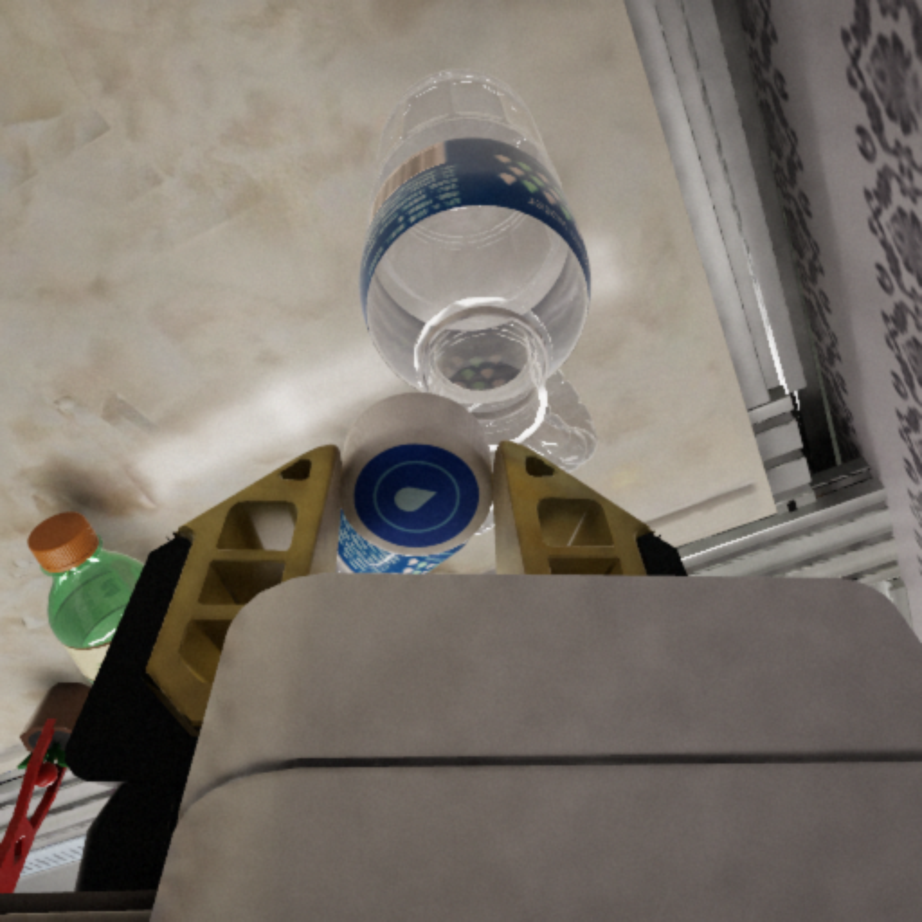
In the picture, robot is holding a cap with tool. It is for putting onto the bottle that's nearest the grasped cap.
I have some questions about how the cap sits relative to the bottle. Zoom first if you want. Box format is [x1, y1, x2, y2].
[180, 170, 570, 560]
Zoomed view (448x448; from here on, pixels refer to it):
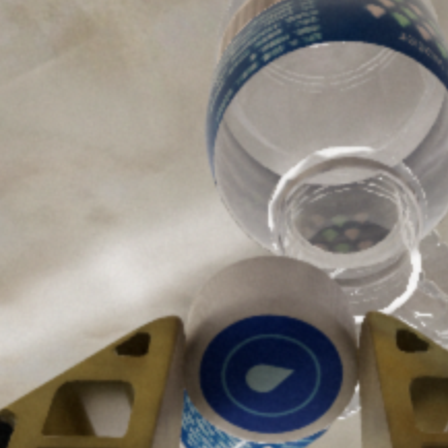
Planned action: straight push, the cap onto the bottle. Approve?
No. Swing the cap's back end 9° away from the camera, pivoting on its leading end. Shift the cap 16 mm right and 4 mm toward the camera. Then guide it straight on.
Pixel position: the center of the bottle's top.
(353, 271)
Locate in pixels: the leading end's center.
(271, 330)
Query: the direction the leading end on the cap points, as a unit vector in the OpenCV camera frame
[-0.05, -0.52, 0.86]
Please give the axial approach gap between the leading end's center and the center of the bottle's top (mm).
12
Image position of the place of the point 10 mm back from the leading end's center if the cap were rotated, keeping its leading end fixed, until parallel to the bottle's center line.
(271, 367)
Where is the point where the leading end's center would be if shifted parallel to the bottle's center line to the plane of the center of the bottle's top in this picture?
(272, 292)
